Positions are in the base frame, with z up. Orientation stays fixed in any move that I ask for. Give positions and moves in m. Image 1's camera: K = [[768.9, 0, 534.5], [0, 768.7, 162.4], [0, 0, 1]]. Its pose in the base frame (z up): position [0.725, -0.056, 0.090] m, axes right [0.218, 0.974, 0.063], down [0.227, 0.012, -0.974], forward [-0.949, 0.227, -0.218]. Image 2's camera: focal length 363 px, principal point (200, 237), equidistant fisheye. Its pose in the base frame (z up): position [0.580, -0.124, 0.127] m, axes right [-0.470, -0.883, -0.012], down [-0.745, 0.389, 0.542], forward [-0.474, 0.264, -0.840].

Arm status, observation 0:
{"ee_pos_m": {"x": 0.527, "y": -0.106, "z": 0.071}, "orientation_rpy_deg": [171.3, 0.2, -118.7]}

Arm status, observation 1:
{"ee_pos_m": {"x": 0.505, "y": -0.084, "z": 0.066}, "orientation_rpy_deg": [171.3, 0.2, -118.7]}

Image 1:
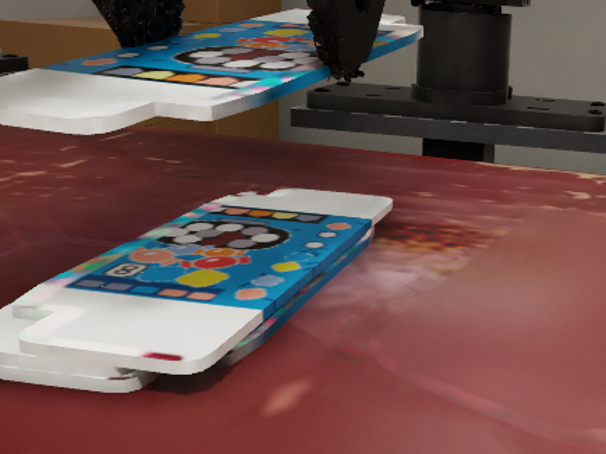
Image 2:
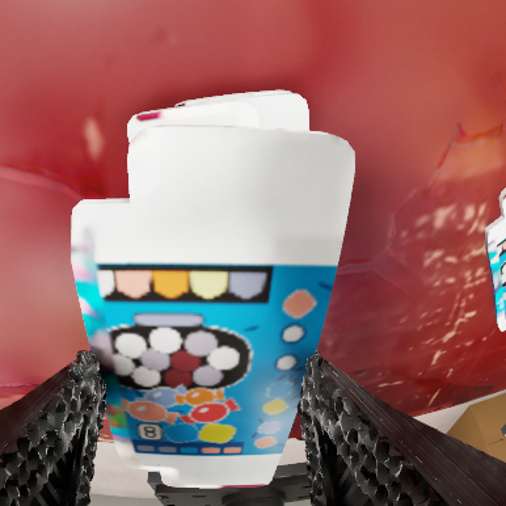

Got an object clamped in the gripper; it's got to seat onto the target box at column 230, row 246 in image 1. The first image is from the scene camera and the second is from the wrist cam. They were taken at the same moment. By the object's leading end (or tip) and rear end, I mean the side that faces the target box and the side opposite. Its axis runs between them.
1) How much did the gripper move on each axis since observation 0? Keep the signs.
{"x": -0.022, "y": 0.022, "z": -0.005}

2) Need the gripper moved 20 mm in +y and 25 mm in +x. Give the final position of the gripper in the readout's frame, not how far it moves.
{"x": 0.530, "y": -0.064, "z": 0.066}
